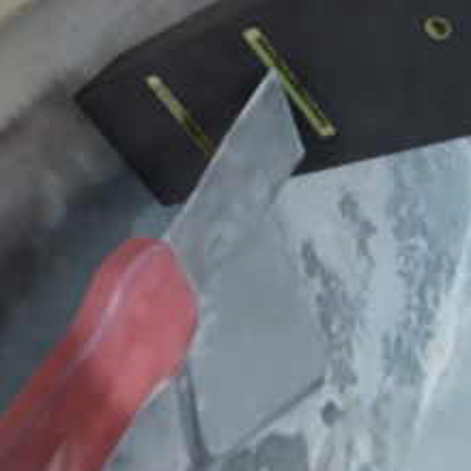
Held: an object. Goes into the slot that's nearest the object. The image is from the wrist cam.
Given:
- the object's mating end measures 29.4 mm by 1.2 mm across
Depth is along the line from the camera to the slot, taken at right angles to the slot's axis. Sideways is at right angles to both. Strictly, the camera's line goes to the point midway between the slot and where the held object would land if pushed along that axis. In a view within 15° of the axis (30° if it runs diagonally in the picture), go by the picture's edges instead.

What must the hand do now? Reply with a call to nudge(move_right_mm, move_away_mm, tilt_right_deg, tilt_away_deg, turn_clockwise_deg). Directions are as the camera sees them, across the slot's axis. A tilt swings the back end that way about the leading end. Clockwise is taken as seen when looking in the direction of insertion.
nudge(-4.0, -2.9, 1, 0, -22)
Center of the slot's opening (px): [289, 83]
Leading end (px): [289, 110]
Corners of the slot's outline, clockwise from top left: [249, 40], [260, 35], [329, 125], [317, 129]
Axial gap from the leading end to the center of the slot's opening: 5.5 mm
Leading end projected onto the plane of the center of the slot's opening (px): [297, 97]
